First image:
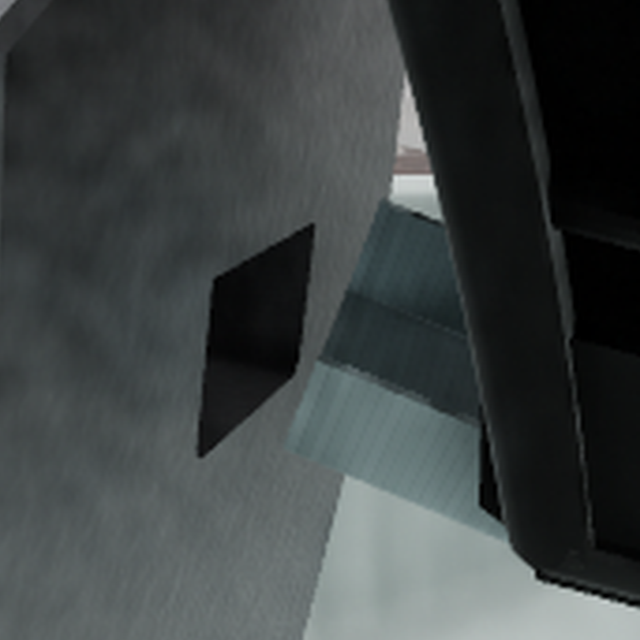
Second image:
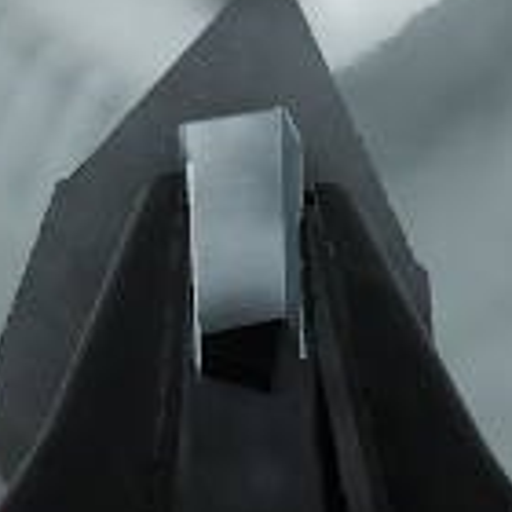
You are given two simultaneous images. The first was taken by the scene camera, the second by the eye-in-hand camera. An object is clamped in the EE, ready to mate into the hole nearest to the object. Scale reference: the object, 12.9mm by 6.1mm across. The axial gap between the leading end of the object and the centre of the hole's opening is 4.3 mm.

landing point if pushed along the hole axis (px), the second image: (241, 365)
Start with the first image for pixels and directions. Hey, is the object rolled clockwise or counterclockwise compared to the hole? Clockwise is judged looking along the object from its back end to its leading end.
counterclockwise
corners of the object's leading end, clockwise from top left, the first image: (381, 197), (347, 289), (279, 456), (316, 360)
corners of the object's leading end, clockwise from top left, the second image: (187, 334), (288, 312), (305, 358), (197, 382)
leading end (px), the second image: (245, 345)
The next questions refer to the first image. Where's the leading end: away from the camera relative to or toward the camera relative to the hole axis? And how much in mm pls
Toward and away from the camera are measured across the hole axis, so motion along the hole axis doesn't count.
toward, 3.4 mm
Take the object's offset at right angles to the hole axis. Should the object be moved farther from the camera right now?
Yes
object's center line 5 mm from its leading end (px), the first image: (434, 362)
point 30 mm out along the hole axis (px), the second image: (247, 186)
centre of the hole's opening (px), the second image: (220, 339)
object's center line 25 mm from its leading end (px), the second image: (239, 166)
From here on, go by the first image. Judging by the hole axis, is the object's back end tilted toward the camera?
no
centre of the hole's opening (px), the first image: (261, 332)
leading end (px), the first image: (333, 320)
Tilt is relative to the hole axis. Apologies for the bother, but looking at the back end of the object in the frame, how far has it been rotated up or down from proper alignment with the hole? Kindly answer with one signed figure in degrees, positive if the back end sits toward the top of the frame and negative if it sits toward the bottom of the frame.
-10°
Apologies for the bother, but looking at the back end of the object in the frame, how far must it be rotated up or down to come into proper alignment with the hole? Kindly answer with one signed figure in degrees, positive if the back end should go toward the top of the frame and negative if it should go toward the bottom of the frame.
+10°
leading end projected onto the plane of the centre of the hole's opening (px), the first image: (246, 302)
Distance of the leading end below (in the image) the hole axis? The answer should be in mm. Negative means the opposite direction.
-1.3
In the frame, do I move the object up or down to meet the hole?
down
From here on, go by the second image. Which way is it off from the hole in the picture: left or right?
Right
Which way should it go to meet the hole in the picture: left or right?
Left
